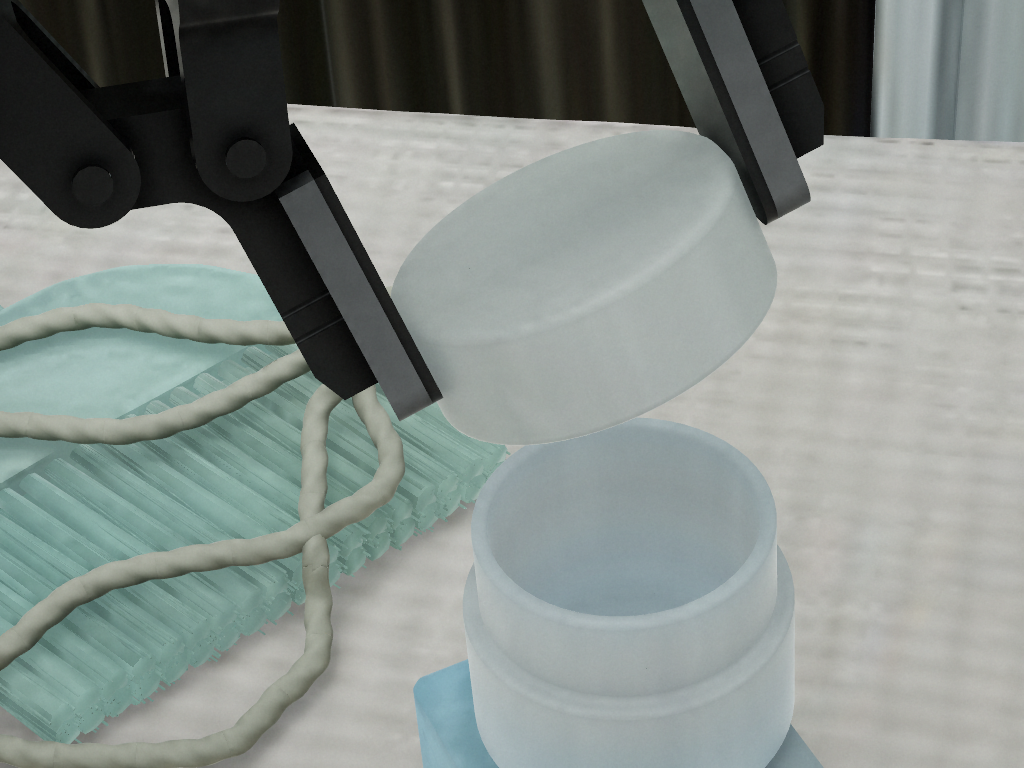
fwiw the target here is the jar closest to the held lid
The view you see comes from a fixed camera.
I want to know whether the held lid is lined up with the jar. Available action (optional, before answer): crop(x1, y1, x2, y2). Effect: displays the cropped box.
crop(290, 158, 900, 768)
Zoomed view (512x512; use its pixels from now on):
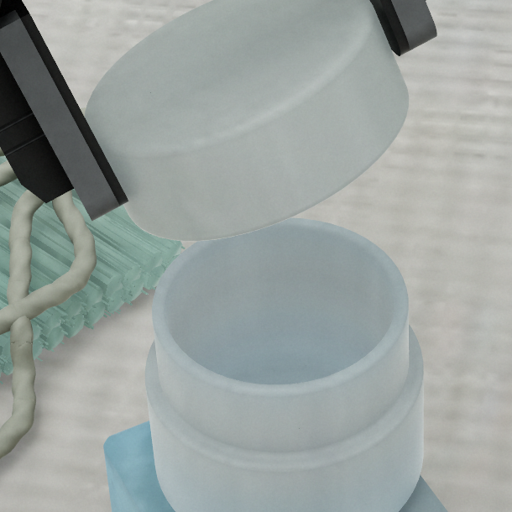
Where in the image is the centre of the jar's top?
[279, 299]
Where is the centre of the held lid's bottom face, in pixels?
[266, 149]
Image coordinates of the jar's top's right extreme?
[409, 292]
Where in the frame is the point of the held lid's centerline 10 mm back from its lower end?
[243, 100]
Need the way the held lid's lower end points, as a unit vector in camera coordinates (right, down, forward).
[0.39, 0.80, 0.46]
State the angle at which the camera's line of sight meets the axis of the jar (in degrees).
47
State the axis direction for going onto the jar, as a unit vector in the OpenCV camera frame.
[0.07, 0.76, 0.64]
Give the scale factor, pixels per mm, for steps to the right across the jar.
5.7
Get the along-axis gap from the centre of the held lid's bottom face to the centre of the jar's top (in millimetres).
34.1
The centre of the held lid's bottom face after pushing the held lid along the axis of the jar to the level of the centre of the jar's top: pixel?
[275, 300]
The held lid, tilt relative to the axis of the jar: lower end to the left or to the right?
Right
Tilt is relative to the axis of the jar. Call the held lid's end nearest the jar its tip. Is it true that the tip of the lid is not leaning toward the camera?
No
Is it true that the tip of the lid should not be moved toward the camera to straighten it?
Yes
